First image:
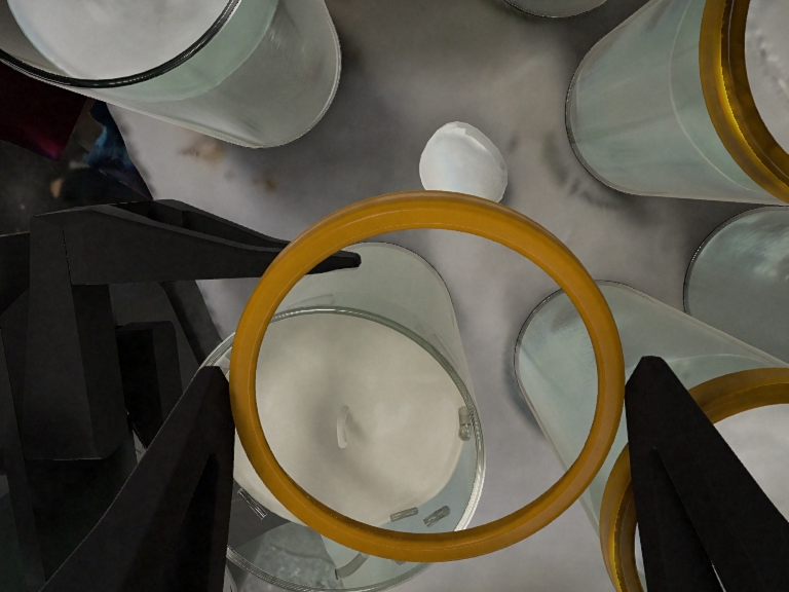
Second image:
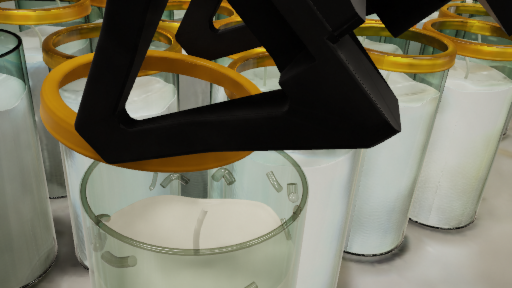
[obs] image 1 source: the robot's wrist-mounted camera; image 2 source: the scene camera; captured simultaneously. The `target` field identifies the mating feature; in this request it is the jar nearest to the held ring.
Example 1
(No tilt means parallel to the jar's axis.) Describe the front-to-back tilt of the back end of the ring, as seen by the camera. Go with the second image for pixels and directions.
Leaning toward the camera
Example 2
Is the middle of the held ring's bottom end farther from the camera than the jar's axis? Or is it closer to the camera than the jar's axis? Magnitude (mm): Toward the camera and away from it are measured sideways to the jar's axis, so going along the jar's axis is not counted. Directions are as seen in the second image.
27.7 mm farther
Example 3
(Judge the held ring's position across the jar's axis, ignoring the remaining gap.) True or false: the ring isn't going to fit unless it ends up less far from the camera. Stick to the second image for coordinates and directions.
True
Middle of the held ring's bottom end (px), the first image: x=424, y=379
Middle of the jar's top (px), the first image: x=328, y=458
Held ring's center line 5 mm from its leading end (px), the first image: x=424, y=390
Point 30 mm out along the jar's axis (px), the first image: x=304, y=532
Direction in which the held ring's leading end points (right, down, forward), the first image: [0.03, -0.29, 0.96]
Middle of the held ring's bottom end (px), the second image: x=159, y=112
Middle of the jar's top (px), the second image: x=197, y=176
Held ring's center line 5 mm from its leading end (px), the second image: x=160, y=99
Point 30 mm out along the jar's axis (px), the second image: x=197, y=86
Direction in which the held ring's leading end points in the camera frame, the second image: [-0.17, 0.86, 0.49]
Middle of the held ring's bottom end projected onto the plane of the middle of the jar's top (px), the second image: x=160, y=135
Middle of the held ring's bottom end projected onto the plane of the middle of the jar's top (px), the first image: x=424, y=366
